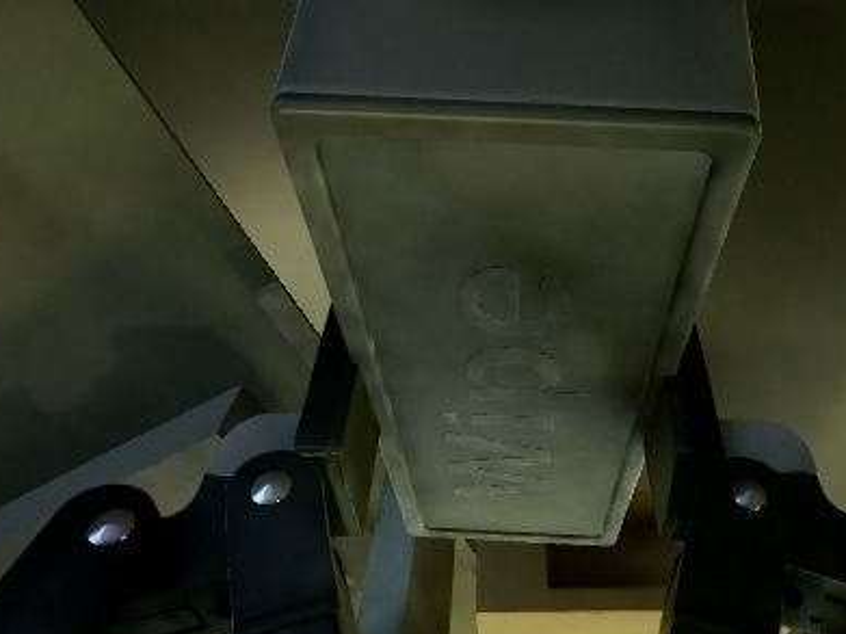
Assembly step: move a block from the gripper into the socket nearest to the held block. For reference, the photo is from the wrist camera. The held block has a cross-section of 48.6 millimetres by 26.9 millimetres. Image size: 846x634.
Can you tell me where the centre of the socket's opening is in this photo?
(636, 537)

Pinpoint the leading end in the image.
(514, 489)

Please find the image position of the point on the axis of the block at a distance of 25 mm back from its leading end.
(514, 444)

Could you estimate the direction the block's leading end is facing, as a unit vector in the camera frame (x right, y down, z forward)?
[-0.01, 0.47, 0.88]

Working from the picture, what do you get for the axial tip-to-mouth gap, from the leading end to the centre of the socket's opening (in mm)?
32.6

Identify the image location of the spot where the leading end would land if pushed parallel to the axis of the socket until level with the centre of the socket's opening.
(514, 542)

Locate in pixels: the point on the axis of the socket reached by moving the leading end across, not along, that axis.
(652, 484)

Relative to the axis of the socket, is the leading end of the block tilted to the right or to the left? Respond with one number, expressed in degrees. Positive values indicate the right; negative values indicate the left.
-1

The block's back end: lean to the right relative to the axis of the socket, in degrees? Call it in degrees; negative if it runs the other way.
1

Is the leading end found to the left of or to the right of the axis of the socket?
left

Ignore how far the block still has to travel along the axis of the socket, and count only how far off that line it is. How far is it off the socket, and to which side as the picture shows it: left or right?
33.1 mm to the left

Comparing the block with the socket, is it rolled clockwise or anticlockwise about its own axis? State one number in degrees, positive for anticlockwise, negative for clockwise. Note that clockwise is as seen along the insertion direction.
-3

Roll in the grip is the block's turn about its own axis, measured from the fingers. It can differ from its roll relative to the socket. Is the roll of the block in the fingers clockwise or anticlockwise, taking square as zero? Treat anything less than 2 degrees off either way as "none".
clockwise

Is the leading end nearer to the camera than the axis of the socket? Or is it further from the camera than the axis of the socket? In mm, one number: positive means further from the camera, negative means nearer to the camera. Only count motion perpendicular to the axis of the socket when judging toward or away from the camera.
-7.2

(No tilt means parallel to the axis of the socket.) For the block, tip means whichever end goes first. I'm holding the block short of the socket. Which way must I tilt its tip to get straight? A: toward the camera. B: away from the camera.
A

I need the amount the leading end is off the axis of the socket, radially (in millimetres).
33.9
